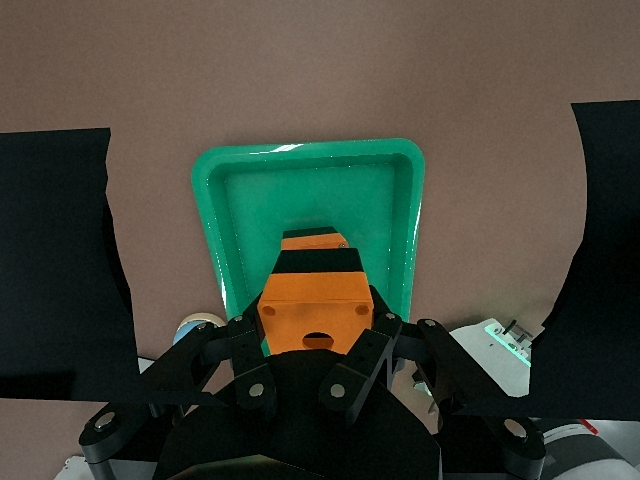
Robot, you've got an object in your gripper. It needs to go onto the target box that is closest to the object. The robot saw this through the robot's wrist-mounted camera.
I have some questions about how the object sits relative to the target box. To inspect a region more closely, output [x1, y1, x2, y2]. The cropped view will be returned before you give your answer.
[250, 180, 420, 350]
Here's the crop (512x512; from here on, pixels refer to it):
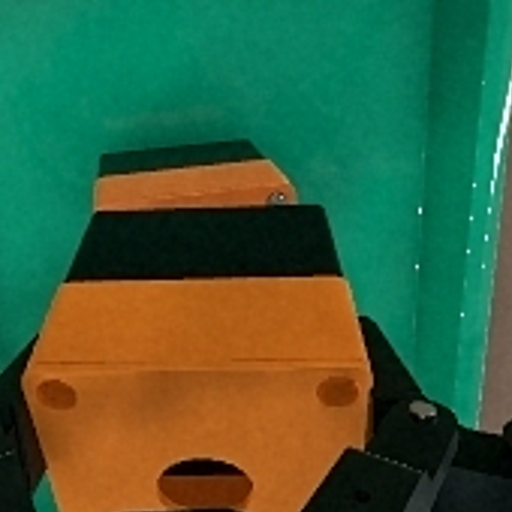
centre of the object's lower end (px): [213, 305]
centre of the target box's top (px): [203, 293]
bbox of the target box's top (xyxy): [90, 181, 299, 396]
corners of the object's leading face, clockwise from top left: [89, 209], [326, 202], [318, 386], [122, 388]
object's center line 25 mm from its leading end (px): [210, 362]
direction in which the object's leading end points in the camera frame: [0.04, -0.49, 0.87]
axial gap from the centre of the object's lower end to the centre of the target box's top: 21.8 mm
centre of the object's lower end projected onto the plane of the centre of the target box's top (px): [203, 274]
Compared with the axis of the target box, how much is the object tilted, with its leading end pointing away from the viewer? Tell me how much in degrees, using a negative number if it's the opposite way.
-7.2
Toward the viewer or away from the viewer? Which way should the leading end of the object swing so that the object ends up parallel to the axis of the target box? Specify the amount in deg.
away, 7.2°
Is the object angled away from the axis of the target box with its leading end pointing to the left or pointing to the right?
right
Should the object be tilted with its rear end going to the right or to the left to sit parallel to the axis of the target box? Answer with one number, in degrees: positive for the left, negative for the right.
-13.6
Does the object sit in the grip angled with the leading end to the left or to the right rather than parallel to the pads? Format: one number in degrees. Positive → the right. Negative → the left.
-0.3
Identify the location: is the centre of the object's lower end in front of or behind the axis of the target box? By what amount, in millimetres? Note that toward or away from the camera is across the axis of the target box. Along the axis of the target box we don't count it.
in front, 7.5 mm
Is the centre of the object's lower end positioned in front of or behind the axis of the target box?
in front
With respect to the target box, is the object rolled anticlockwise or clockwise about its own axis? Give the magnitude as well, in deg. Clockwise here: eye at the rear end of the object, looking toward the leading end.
anticlockwise, 0.4°
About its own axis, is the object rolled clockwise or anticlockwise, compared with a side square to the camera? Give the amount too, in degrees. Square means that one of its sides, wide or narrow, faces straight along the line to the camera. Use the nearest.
anticlockwise, 5.3°
